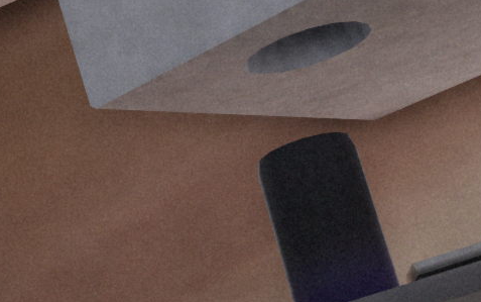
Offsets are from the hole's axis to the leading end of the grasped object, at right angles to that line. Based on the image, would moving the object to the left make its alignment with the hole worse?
Yes
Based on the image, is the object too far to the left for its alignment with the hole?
Yes
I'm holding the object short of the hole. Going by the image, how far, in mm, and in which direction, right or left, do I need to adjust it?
4.7 mm, right
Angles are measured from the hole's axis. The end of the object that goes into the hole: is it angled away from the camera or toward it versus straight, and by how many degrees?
Away from the camera, 5°
